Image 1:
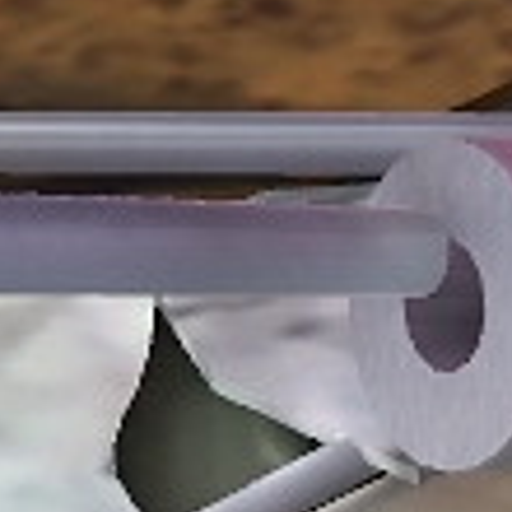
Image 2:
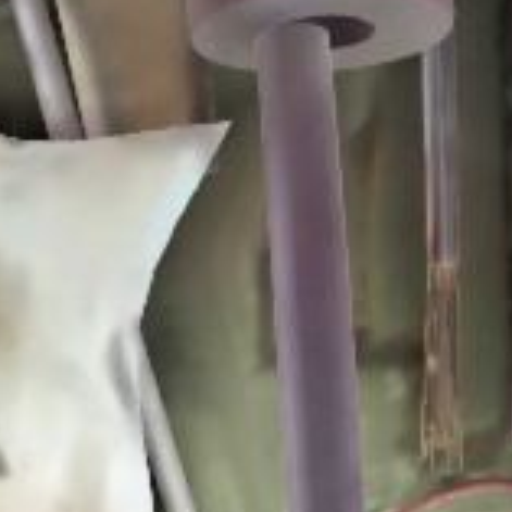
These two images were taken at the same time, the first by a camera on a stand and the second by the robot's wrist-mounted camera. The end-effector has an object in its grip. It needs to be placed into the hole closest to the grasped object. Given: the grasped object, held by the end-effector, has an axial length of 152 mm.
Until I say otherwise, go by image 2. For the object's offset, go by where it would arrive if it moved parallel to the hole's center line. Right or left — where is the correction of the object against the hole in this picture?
Right
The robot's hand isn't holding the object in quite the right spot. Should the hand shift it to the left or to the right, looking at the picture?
It should shift it to the right.
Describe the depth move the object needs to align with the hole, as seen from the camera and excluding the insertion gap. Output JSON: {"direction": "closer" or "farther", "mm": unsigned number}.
{"direction": "farther", "mm": 2.1}
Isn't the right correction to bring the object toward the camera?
No
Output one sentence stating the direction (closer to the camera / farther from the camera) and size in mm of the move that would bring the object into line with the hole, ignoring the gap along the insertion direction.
Move it 2.1 mm farther from the camera.
